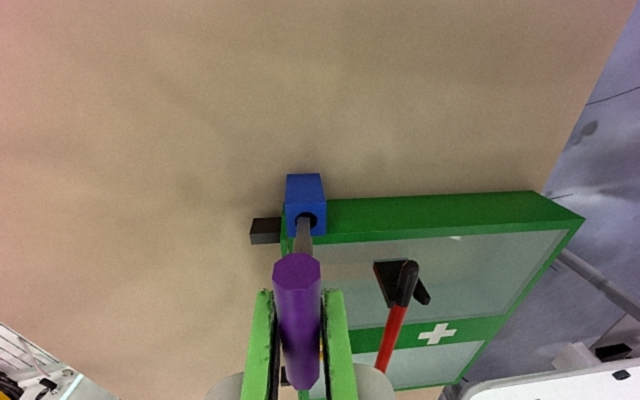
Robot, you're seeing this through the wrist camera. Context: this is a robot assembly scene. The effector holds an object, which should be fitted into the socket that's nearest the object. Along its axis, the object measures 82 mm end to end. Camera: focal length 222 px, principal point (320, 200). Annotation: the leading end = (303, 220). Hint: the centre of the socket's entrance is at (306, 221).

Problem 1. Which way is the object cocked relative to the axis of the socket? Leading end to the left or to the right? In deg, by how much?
Right, 3 degrees

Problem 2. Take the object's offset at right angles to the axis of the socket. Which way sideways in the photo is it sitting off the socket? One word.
left

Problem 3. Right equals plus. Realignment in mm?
2 mm

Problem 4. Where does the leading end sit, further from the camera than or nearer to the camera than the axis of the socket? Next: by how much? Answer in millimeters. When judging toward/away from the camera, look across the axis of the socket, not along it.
Nearer, 3 mm
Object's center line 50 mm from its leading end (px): (302, 280)
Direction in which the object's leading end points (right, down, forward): [-0.05, -0.51, 0.86]
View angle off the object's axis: 36 degrees
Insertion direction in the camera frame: [-0.10, -0.52, 0.85]
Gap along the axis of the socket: 2 mm
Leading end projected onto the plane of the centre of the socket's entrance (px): (303, 218)
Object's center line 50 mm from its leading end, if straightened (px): (307, 281)
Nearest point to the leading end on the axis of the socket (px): (306, 223)
